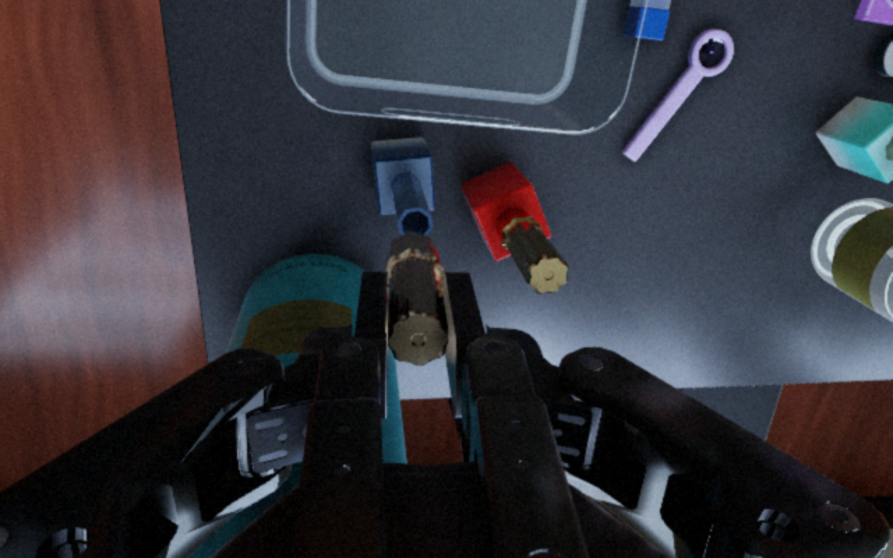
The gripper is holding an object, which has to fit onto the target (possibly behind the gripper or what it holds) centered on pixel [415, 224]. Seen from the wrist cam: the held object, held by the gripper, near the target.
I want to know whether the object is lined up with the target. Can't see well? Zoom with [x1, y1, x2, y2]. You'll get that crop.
[350, 180, 510, 340]
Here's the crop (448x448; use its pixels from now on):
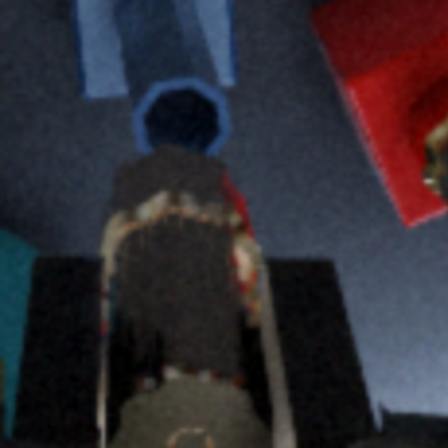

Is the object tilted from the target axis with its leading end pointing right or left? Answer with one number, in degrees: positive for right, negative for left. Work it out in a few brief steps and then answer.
Leading end at (173, 211)
50 mm back along its center line: (189, 429)
If it were straight, that would be at (219, 421)
The difference has a component of 30.9 px left
At about 11.04 px/mm, that's 30.9 / 11.04 = 2.8 mm
Its back end leans asin(2.8 / 50) = 3° that way, so its leading end points right
=> 3

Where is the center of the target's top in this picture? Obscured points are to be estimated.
(181, 124)

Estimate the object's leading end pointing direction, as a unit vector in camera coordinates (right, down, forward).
[-0.08, -0.43, 0.90]

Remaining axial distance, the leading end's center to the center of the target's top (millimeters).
28.9 mm

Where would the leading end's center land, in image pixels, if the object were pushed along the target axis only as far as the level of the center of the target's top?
(155, 127)
